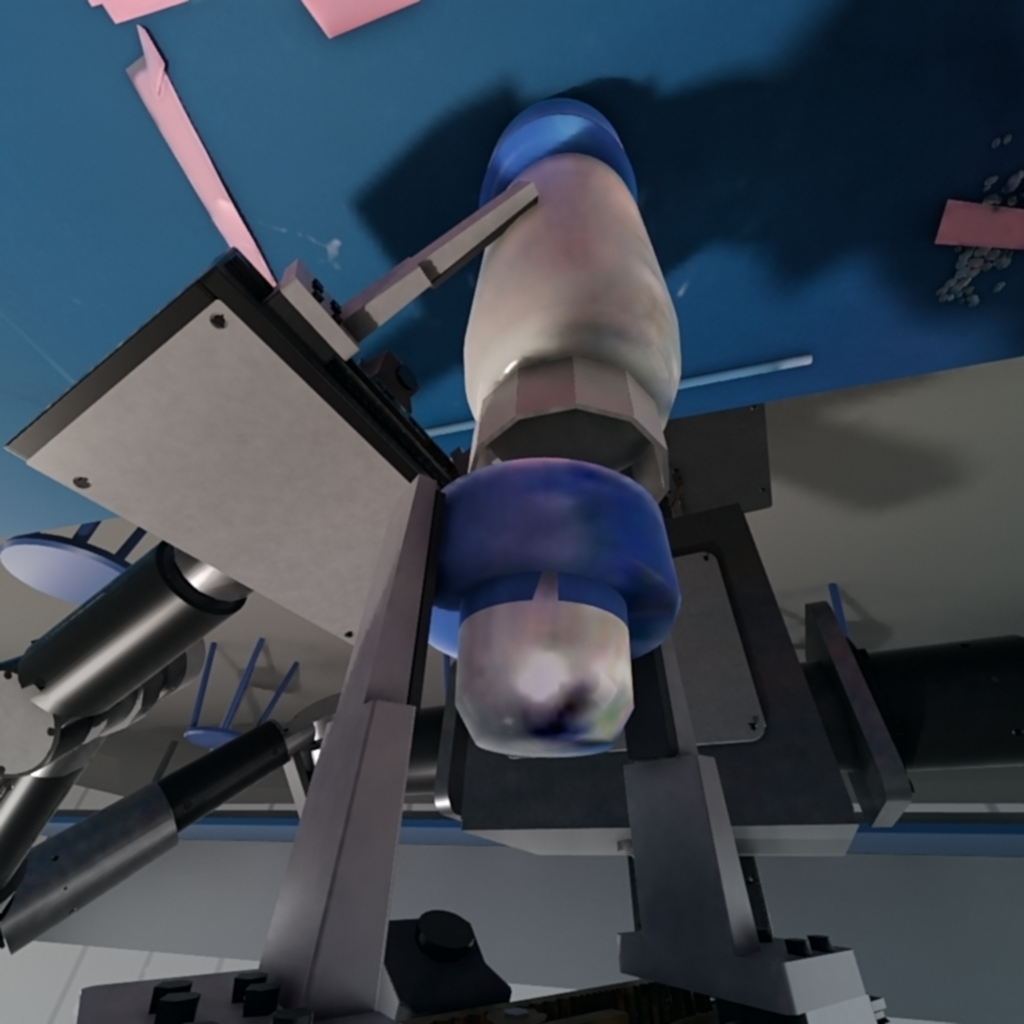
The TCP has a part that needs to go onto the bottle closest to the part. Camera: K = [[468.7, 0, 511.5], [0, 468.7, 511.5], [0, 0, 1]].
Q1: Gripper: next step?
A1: Swing the part's back end 4.3 deg nearer to the camera, pivoting on its leading end. Shift the part 6.9 mm to the right and 3.7 mm nearer to the camera. Then slide it straight on.
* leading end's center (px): (541, 538)
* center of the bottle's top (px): (567, 487)
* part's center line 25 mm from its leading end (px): (542, 632)
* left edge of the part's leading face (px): (426, 541)
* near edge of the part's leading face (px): (536, 457)
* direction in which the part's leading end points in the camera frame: [0.03, -0.80, 0.60]
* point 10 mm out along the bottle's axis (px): (568, 515)
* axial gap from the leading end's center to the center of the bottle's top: 14.6 mm
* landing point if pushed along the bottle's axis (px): (541, 497)
